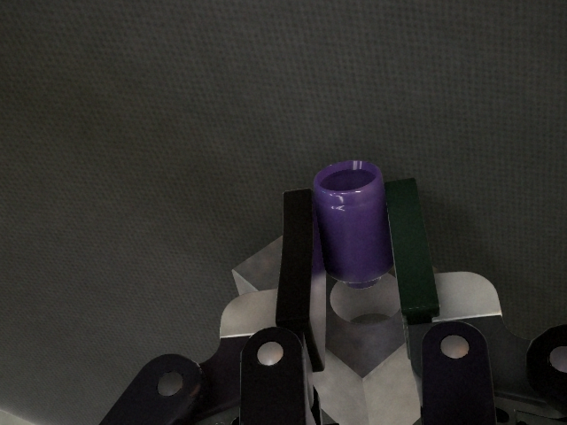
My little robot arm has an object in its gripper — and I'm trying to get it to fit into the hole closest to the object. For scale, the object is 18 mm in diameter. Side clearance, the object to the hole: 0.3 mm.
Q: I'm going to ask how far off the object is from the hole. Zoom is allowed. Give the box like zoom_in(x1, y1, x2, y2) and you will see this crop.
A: zoom_in(300, 120, 520, 340)
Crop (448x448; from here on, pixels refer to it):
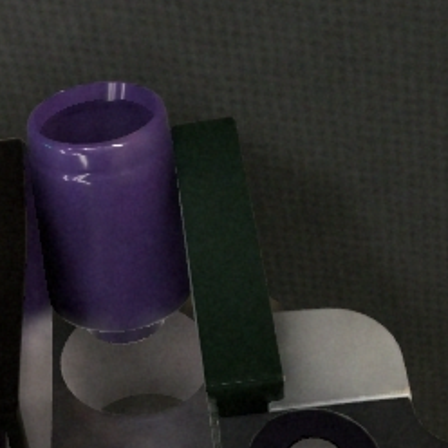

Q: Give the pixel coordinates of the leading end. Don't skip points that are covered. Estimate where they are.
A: [125, 321]

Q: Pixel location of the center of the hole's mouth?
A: [135, 357]

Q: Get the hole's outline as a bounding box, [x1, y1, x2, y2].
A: [60, 303, 211, 416]

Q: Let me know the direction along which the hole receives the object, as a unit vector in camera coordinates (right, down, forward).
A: [0.17, 0.75, 0.63]

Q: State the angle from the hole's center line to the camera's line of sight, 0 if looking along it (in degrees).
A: 42

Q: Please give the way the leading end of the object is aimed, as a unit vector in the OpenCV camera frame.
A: [0.18, 0.84, 0.51]

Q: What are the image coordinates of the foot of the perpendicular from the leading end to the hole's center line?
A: [132, 337]

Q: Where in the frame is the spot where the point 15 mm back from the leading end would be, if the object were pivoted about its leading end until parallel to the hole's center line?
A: [113, 232]

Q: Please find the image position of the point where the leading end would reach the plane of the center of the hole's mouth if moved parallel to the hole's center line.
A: [128, 341]

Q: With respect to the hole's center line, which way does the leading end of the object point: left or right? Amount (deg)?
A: 1° right

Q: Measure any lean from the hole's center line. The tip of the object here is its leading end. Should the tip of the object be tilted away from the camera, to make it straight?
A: Yes

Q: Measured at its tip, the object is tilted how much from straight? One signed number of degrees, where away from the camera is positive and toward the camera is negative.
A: -9°

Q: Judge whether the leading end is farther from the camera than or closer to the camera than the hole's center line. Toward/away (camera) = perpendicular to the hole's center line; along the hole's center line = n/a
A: Farther

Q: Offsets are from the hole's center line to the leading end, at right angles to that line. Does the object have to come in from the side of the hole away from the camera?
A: Yes
